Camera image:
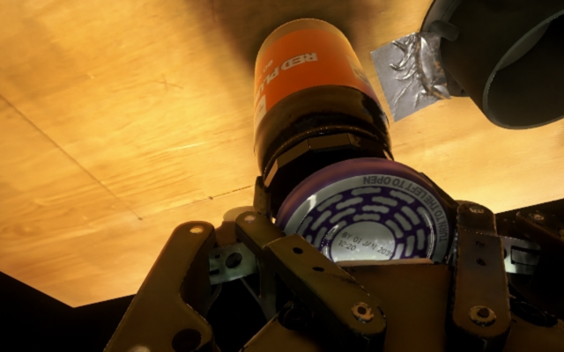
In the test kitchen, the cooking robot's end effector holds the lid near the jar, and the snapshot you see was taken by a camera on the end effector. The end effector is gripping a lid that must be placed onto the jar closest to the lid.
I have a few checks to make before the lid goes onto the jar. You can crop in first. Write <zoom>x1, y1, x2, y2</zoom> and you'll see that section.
<zoom>254, 40, 564, 350</zoom>
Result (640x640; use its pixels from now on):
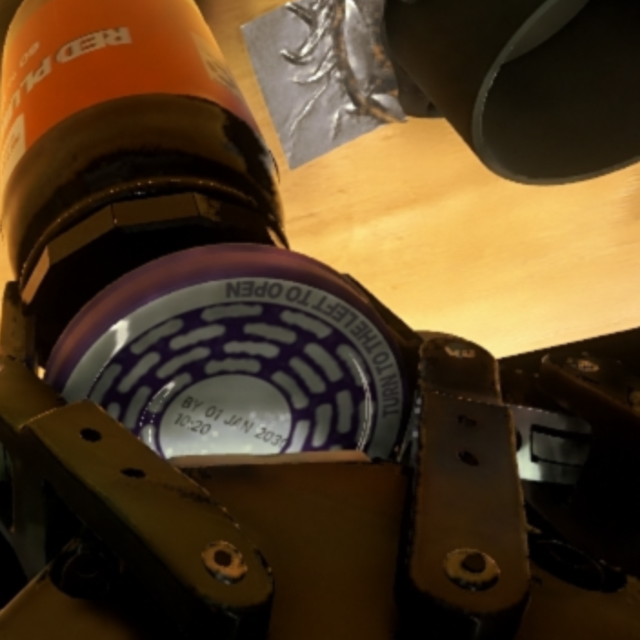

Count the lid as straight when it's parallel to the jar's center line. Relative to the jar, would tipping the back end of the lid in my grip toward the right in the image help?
No

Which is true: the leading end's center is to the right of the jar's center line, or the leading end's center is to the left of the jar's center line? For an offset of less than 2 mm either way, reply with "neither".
Right

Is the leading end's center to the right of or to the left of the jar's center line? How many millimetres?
Right, 6.4 mm

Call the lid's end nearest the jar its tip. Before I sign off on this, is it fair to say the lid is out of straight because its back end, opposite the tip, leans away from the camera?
No

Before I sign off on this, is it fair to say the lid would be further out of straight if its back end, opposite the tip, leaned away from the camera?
No
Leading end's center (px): [214, 404]
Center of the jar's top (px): [162, 323]
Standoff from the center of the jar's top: 22.6 mm
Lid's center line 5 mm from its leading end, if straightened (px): [220, 427]
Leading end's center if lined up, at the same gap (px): [181, 411]
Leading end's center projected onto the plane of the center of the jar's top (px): [191, 317]
